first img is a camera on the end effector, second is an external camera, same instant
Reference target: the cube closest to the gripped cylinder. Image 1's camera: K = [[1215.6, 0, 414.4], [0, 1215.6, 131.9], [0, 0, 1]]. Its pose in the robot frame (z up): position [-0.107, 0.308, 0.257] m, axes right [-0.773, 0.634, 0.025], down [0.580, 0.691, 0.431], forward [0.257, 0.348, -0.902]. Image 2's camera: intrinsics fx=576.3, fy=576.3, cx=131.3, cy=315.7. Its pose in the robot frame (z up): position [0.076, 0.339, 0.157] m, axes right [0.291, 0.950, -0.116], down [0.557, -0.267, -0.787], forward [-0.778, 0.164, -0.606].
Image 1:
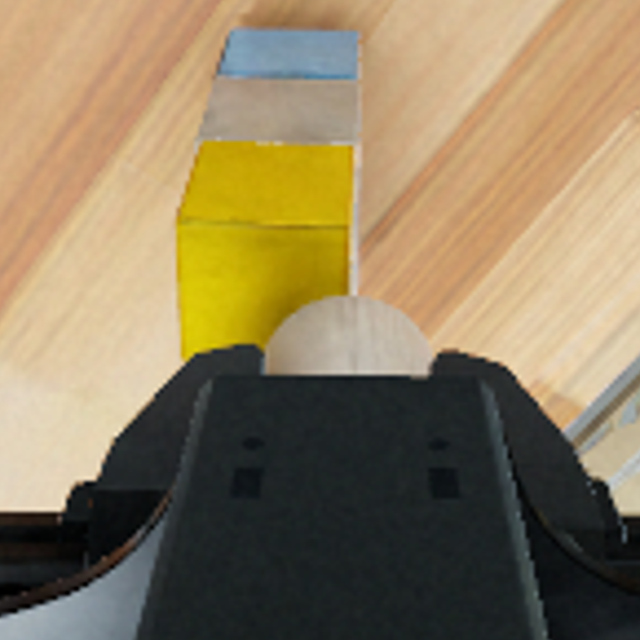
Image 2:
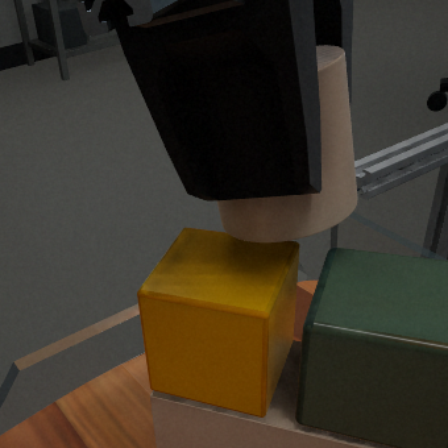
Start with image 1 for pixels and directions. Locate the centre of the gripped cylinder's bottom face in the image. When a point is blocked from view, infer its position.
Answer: (348, 376)

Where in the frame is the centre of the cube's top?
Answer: (262, 297)

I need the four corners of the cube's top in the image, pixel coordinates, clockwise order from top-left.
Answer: (173, 220), (351, 225), (346, 369), (178, 365)

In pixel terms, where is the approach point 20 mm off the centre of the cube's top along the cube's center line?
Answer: (250, 371)

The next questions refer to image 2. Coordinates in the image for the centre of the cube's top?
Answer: (220, 264)

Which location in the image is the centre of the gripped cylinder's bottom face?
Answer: (287, 211)

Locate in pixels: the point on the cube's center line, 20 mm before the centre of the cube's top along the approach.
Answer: (218, 177)

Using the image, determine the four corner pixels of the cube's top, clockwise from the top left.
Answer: (183, 225), (301, 239), (268, 314), (134, 290)

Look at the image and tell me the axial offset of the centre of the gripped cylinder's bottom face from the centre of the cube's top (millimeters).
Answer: 6.4 mm

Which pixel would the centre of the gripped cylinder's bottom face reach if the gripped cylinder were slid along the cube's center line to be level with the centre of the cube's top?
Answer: (286, 236)

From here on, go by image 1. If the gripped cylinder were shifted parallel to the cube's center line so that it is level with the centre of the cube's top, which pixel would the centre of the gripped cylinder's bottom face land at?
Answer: (349, 352)

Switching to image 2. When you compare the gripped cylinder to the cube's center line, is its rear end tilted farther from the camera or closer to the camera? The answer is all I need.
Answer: Farther

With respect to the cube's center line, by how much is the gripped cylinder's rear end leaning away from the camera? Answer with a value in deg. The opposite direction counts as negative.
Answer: 4

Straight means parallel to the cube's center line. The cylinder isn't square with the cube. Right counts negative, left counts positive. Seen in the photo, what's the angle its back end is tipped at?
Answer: 10°

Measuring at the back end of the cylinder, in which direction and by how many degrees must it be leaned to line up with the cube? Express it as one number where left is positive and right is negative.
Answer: -10°

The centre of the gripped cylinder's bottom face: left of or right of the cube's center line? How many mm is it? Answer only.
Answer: Right, 14.0 mm

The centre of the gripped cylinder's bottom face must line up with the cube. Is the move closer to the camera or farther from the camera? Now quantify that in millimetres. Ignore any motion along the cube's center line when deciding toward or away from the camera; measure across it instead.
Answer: Closer, 11.1 mm

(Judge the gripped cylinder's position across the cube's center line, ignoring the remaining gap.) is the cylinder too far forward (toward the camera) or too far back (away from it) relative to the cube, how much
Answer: too far back, 11.1 mm

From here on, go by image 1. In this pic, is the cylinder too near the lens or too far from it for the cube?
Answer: Too far

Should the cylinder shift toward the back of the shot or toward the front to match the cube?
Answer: Toward the front

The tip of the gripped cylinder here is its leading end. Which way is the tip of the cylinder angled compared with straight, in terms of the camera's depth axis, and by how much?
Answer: Away from the camera, 11°

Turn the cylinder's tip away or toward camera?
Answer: toward
